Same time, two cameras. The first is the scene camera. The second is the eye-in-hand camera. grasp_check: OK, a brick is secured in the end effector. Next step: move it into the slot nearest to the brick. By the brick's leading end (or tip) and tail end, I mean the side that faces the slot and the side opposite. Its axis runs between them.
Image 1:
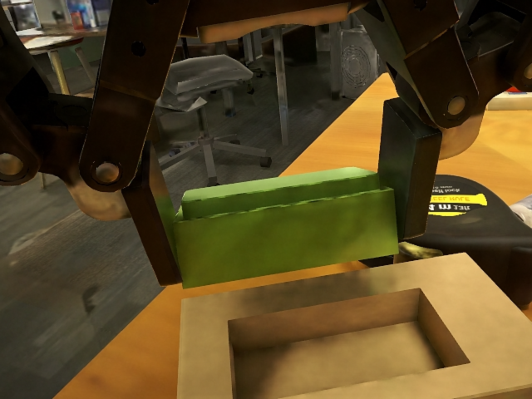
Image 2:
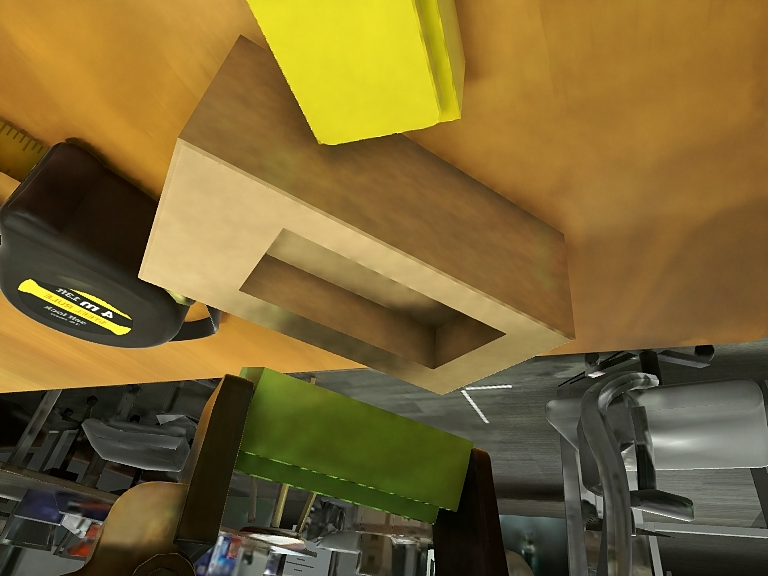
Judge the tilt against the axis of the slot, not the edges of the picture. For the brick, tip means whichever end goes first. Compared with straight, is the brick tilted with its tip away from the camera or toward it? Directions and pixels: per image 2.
It's tilted with its tip toward the camera.
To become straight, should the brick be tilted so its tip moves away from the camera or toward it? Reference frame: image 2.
It should be tilted so its tip moves away from the camera.
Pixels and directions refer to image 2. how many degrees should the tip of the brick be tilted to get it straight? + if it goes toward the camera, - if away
-17°
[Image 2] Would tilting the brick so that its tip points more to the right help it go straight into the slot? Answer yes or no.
no
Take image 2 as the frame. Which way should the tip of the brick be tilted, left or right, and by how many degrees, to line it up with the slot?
Left, 8 degrees
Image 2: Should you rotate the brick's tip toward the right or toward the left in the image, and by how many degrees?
Toward the left, 8°
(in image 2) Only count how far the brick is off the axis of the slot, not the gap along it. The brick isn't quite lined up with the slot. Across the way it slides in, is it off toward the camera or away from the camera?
away
